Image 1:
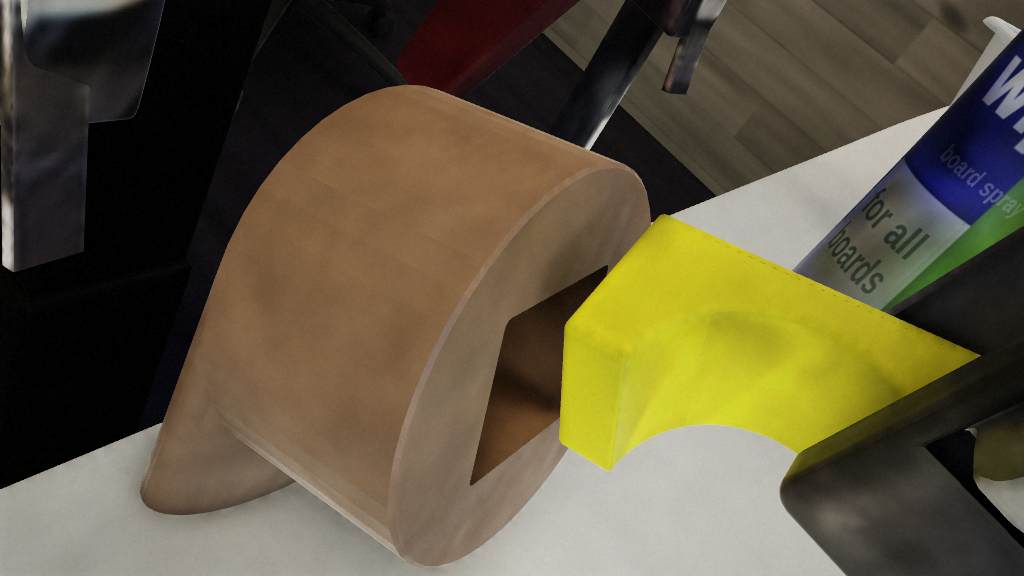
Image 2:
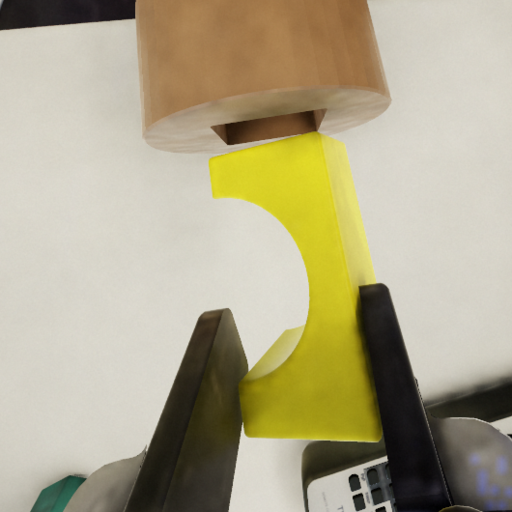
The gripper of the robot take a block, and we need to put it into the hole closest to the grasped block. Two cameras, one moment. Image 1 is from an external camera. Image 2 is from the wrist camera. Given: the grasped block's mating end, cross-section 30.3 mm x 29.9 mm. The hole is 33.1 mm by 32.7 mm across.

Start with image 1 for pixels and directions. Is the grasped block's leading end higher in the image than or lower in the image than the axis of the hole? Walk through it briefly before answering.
Leading end at (607, 327), hole at (541, 372)
Gap along the axis ≈ 8.4 mm
Pushed straight in, it lands at (564, 306)
Its miss has a component of 69.3 px up in the image
Scale that way ≈ 5.92 px/mm
Offset = 69.3 / 5.92 = 11.7 mm
Answer: Higher

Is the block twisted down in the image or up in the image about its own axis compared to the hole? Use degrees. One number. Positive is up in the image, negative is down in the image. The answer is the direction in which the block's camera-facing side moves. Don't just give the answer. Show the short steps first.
Across its leading end, its midline runs from (556, 388) to (651, 274)
Matched to the hole, that would run from (562, 360) to (645, 300)
So it's rolled about 22° down in the image
Answer: -22

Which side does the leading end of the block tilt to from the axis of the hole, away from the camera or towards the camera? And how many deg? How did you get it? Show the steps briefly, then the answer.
Leading end at (607, 327)
30 mm back along its center line: (782, 416)
If it were straight, that would be at (782, 415)
The difference has a component of 0.5 px away from the camera
At about 0.74 px/mm, that's 0.5 / 0.74 = 0.7 mm
Its rear end leans asin(0.7 / 30) = 1° that way, so its leading end points towards the camera
Answer: 1 deg towards

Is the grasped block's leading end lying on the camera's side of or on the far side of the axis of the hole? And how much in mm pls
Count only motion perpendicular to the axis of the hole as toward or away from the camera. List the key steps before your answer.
Image 1: leading end at (607, 327), hole at (541, 372)
Image 2: leading end at (282, 148), hole at (271, 129)
Let g be the gap along the axis, d the offset away from image 1's camera, and s the offset downward in image 1
s ≈ -11.7 mm
In image 1 it looks 5.9 mm out along the axis: 0.94 g + 0.35 d + 0.02 s = 5.9
In image 2 it looks 2.1 mm across the axis (right is positive): 0.84 d - 0.54 s = 2.1
Solving: g = 8.4 mm, d = -5.0 mm
Answer: 5.0 mm to the camera's side

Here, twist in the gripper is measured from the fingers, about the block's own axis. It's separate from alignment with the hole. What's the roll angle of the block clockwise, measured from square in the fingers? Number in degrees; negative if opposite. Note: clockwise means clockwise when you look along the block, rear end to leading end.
-12
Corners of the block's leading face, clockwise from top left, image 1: (662, 208), (642, 330), (554, 442), (560, 323)
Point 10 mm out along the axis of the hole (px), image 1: (590, 399)
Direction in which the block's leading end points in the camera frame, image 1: [-0.81, -0.41, 0.41]
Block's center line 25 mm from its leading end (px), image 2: (298, 243)
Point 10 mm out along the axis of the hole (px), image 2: (276, 160)
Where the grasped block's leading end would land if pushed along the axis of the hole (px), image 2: (277, 119)
